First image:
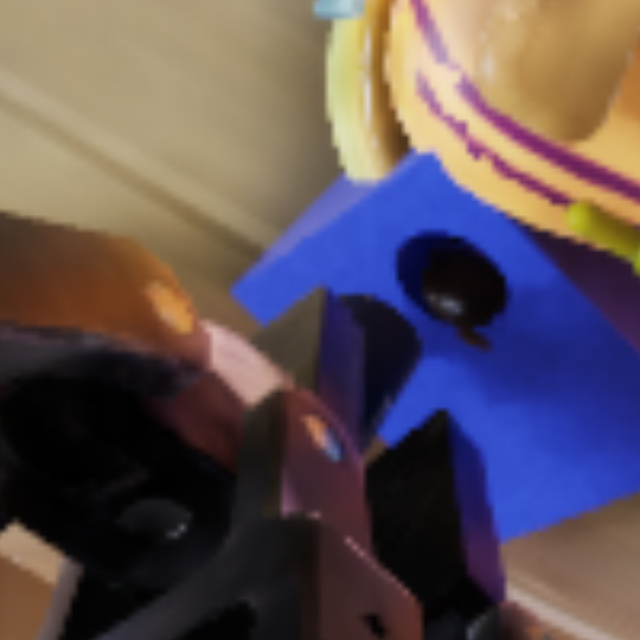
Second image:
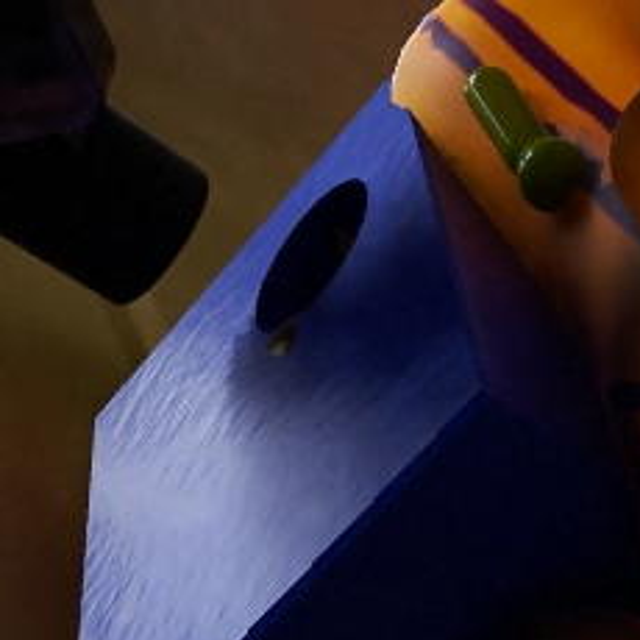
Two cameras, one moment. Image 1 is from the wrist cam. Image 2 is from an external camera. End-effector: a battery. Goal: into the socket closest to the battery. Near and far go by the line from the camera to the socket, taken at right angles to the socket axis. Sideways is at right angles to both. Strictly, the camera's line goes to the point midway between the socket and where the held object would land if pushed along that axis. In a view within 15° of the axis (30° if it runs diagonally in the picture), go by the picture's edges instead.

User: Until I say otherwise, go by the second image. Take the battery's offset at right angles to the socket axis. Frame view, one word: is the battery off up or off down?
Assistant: down
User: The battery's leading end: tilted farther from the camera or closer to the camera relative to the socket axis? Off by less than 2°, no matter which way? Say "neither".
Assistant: neither
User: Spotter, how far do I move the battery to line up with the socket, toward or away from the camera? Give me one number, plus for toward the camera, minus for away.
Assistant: +5.2 mm
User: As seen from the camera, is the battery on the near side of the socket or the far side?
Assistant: far
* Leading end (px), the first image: (373, 334)
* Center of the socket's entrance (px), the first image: (451, 281)
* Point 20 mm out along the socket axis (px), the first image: (385, 387)
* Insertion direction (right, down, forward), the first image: [0.46, -0.53, 0.71]
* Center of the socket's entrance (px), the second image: (310, 255)
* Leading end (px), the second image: (163, 239)
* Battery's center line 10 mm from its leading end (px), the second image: (49, 165)
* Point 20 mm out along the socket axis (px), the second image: (88, 103)
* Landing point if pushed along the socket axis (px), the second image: (257, 299)
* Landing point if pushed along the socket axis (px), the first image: (402, 289)
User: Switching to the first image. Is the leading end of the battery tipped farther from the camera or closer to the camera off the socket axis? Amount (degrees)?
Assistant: 0°
